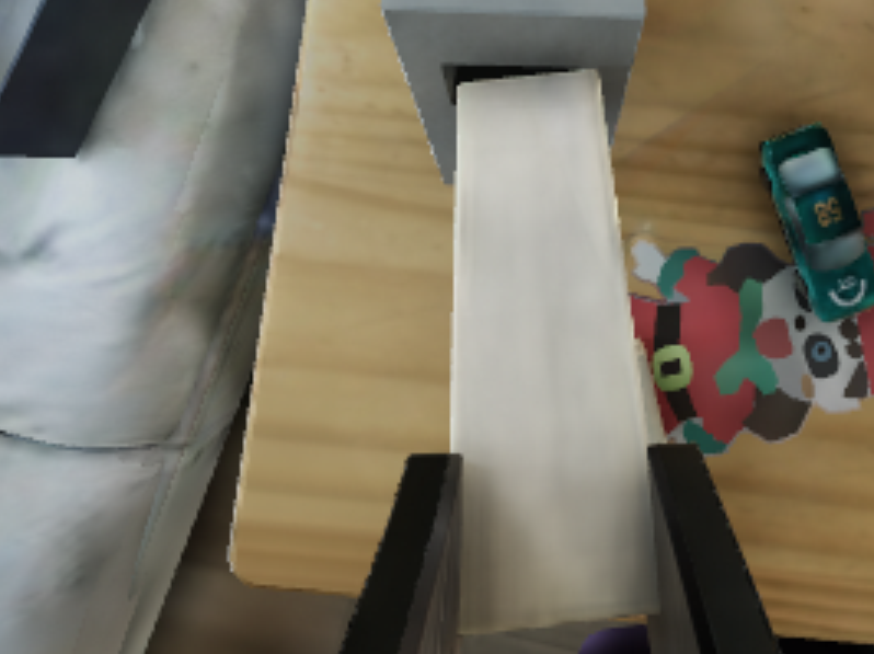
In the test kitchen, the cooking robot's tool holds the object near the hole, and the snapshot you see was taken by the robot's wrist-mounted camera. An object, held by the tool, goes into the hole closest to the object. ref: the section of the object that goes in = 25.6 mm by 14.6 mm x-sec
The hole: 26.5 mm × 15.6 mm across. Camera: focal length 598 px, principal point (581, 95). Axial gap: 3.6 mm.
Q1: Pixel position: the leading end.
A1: (532, 96)
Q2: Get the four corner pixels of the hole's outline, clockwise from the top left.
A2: (440, 63), (583, 67), (578, 107), (450, 104)
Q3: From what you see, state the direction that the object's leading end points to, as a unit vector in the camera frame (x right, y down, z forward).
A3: [-0.09, -0.83, 0.55]
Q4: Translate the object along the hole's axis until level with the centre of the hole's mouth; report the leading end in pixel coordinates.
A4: (533, 80)
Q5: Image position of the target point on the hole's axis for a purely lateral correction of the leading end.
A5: (512, 103)
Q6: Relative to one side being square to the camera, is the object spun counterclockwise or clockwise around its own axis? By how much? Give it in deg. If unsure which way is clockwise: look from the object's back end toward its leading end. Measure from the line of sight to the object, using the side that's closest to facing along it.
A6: 4.6° counterclockwise
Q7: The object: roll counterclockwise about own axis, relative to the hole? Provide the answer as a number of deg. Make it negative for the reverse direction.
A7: 6.1
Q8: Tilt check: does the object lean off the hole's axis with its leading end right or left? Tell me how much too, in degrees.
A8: 4.6° left
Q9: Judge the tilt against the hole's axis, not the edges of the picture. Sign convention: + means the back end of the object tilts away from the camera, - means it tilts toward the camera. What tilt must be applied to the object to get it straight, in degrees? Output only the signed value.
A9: +4.0
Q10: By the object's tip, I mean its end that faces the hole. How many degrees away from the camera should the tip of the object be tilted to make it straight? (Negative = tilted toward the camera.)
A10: -4.0°
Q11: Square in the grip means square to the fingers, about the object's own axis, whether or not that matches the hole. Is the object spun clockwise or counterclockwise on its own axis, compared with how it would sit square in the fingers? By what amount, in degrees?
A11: 5.4° counterclockwise
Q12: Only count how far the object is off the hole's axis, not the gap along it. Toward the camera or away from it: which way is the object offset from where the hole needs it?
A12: Toward
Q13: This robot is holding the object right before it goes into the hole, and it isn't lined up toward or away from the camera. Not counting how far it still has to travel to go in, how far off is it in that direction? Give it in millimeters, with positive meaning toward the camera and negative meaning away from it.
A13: +3 mm
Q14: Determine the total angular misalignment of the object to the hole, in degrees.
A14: 6.1
